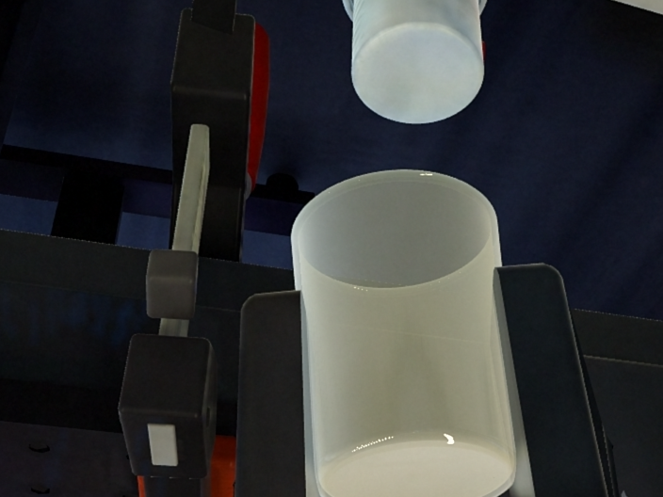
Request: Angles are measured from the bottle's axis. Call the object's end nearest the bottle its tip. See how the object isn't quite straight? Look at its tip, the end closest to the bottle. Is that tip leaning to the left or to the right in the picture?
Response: Left
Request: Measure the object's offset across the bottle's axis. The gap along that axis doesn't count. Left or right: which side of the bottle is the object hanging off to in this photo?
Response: left
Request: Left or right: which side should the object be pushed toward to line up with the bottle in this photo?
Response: right
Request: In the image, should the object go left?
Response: No
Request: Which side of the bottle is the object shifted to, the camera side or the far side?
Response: The far side, 3.7 mm.
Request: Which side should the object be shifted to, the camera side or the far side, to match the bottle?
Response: The camera side, 3.7 mm.
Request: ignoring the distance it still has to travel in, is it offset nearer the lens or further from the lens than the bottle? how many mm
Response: further from the lens, 3.7 mm
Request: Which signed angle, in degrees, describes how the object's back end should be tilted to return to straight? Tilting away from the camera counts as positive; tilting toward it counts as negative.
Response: -5°
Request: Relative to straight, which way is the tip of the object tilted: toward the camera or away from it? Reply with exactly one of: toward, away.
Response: toward
